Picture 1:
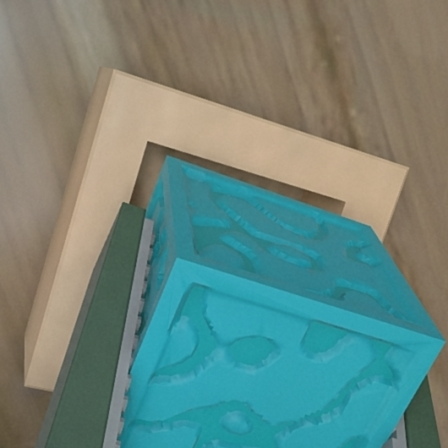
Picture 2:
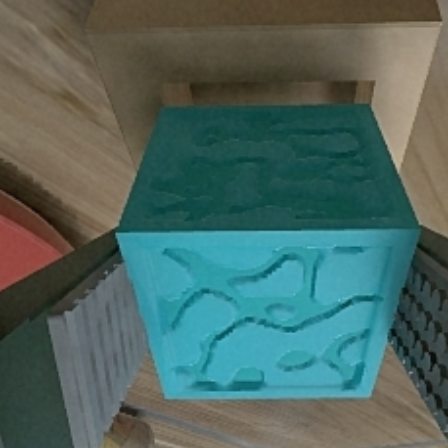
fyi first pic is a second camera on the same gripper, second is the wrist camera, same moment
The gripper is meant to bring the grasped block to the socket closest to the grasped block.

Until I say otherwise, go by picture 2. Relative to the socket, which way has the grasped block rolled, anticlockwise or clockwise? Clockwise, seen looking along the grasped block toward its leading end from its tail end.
clockwise
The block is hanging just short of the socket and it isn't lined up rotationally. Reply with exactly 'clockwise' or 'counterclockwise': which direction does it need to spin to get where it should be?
counterclockwise
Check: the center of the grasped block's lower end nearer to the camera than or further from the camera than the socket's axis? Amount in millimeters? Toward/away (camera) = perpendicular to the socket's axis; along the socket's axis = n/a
further, 0.3 mm
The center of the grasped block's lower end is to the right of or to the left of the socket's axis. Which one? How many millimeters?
left, 0.2 mm
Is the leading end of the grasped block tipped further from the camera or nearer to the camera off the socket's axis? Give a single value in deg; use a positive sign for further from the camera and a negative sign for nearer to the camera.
13.8
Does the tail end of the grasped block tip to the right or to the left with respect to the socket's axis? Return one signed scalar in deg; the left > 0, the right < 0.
-2.7
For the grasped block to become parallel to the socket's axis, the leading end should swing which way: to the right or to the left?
right
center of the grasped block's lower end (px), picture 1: (231, 285)
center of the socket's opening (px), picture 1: (218, 274)
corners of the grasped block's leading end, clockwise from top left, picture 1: (166, 155), (370, 226), (284, 394), (95, 343)
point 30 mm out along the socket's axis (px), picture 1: (250, 311)
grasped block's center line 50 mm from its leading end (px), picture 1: (260, 417)
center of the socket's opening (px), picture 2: (268, 166)
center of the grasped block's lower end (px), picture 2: (265, 196)
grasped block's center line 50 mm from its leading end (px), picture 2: (267, 331)
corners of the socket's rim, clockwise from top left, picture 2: (157, 83), (375, 80), (348, 227), (195, 225)
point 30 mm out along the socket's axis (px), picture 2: (262, 248)
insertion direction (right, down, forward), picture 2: [0.06, -0.87, 0.49]
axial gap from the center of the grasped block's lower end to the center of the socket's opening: 11.3 mm
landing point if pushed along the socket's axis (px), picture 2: (267, 167)
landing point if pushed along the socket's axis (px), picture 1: (219, 273)
